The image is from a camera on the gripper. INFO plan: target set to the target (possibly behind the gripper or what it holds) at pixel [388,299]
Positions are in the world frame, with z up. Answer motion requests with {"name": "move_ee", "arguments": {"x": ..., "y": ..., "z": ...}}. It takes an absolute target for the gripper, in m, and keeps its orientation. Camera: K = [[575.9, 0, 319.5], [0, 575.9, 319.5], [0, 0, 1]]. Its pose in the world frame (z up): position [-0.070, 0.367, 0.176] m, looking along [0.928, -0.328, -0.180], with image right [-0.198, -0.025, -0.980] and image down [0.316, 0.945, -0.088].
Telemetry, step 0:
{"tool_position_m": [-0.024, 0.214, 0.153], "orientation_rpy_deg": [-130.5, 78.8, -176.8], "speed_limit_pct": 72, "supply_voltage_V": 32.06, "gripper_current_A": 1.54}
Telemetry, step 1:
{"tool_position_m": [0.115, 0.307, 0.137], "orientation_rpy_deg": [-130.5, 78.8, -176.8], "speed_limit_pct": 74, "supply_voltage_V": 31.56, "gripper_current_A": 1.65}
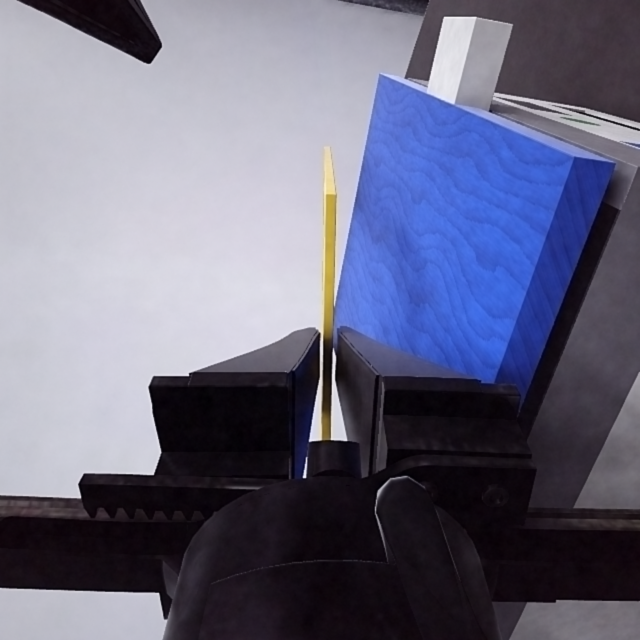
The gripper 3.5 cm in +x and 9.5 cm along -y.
{"name": "move_ee", "arguments": {"x": 0.150, "y": 0.212, "z": 0.137}}

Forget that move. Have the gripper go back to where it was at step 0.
{"name": "move_ee", "arguments": {"x": -0.024, "y": 0.214, "z": 0.153}}
